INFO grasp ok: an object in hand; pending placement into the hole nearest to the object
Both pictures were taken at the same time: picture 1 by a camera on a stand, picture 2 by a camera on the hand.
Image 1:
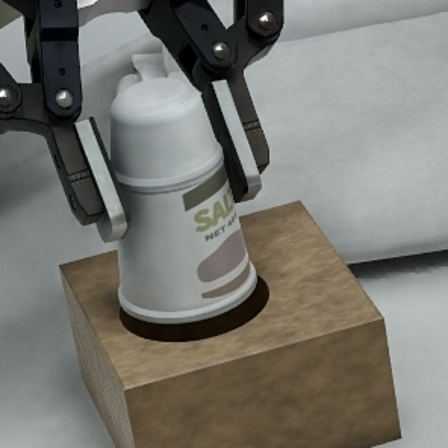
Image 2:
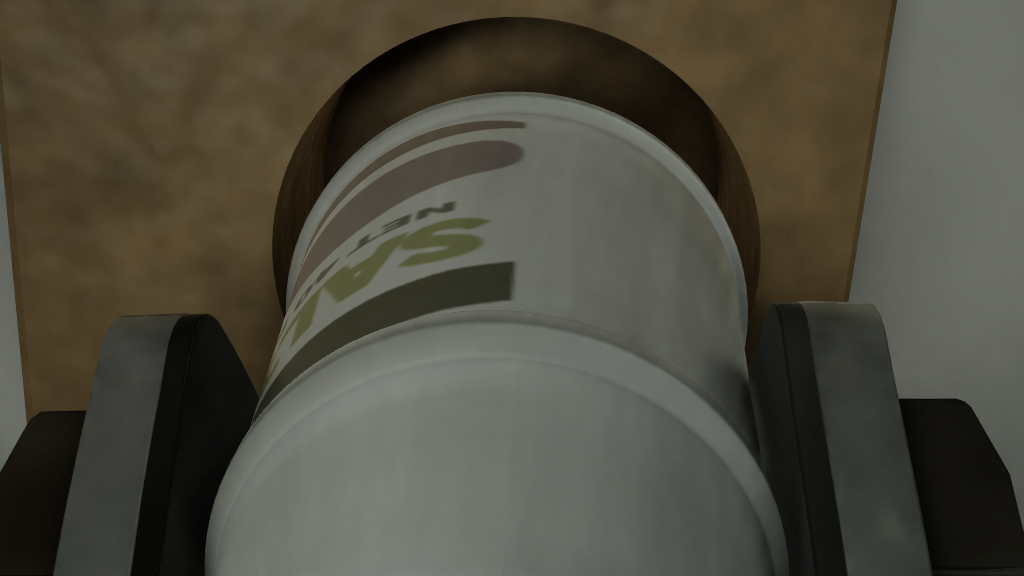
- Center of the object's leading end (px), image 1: x=188, y=289
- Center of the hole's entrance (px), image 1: x=194, y=303
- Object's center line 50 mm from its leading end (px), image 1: x=164, y=153
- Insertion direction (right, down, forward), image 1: [0.16, 0.85, 0.49]
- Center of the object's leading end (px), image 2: x=516, y=315
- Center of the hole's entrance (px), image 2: x=515, y=264
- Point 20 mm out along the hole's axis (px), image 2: x=510, y=340
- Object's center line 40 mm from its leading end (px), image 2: x=499, y=526
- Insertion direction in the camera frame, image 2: [0.02, -0.34, 0.94]
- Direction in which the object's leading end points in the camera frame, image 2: [0.03, -0.35, 0.94]
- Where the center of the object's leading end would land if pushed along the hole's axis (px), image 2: x=516, y=304
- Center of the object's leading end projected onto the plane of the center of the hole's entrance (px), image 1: x=189, y=297
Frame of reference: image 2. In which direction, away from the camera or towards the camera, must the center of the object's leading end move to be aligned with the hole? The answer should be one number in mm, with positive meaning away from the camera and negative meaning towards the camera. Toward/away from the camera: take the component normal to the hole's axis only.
-4
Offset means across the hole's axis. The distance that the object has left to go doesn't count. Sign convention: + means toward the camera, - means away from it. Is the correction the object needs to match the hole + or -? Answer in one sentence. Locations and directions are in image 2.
The correction is +.
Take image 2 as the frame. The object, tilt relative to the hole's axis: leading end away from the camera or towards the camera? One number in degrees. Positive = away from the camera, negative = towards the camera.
0
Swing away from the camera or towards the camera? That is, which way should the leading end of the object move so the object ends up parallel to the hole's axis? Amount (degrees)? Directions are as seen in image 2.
0°
